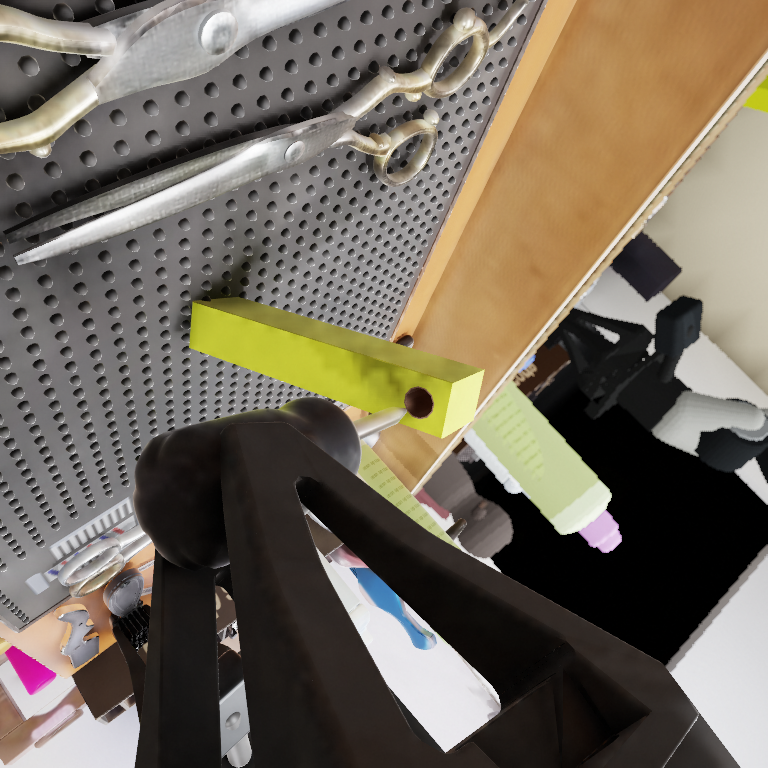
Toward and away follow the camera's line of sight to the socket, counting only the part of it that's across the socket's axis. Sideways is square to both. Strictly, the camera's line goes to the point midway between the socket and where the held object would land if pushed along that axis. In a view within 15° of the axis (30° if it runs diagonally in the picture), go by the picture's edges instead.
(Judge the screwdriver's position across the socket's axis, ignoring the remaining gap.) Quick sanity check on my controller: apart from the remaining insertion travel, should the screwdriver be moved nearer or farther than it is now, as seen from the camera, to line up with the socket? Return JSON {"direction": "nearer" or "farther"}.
{"direction": "nearer"}
